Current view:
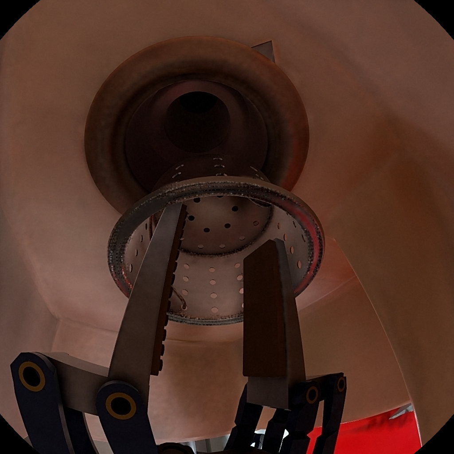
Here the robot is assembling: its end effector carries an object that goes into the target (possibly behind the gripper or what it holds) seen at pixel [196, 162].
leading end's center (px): (212, 212)
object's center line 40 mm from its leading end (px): (218, 277)
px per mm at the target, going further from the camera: 1.9
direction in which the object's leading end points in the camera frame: [-0.10, -0.63, 0.77]
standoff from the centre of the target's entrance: 9.9 mm
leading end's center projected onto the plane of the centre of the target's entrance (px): (211, 200)
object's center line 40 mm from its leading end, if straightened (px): (220, 284)
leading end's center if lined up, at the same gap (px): (196, 173)

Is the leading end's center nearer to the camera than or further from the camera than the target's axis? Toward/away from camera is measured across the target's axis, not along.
further

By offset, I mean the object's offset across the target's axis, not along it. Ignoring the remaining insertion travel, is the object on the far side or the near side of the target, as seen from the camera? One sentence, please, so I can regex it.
It is on the far side.

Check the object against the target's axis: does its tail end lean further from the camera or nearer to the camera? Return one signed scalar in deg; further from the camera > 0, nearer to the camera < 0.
-8

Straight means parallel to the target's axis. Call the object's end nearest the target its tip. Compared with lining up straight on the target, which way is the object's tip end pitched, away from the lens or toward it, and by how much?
Away from the lens, 8°
